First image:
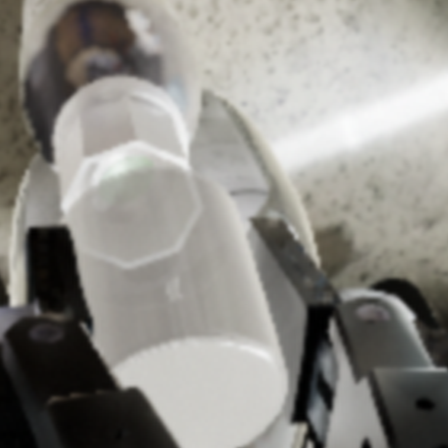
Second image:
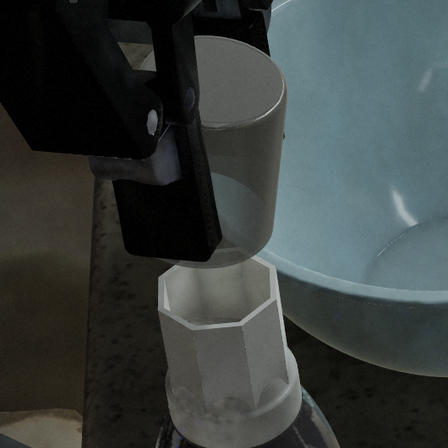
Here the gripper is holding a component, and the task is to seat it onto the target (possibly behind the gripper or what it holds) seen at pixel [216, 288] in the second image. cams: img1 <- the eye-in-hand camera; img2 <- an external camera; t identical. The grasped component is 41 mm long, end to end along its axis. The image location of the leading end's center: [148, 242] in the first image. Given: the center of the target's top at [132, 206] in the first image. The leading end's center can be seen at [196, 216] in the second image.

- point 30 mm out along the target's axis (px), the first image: [146, 279]
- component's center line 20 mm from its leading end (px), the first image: [166, 316]
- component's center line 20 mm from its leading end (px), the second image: [205, 150]
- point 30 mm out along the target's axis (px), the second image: [200, 191]
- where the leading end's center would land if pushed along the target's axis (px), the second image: [208, 283]
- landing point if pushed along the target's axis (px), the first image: [138, 195]
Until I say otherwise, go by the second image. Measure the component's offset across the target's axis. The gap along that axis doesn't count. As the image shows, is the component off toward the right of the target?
No
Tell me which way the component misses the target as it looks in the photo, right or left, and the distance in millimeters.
Left, 2 millimeters
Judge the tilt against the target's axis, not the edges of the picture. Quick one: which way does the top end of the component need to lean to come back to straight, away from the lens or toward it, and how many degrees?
Away from the lens, 2°
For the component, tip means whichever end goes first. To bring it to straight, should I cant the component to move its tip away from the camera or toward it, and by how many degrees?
Tip toward the camera, 2°
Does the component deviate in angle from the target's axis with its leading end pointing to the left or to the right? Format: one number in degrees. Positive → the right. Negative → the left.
-12
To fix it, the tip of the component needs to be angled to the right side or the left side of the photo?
It needs to be angled to the right side.
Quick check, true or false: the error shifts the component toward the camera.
False
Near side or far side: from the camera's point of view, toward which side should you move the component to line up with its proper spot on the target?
Near side
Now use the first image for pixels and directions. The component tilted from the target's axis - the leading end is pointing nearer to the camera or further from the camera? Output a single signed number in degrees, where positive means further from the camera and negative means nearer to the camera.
-13
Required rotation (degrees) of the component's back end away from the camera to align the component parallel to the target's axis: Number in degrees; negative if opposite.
-13
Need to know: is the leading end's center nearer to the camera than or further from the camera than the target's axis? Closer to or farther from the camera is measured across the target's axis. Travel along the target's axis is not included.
nearer
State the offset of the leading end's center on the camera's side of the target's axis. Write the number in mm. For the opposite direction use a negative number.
2
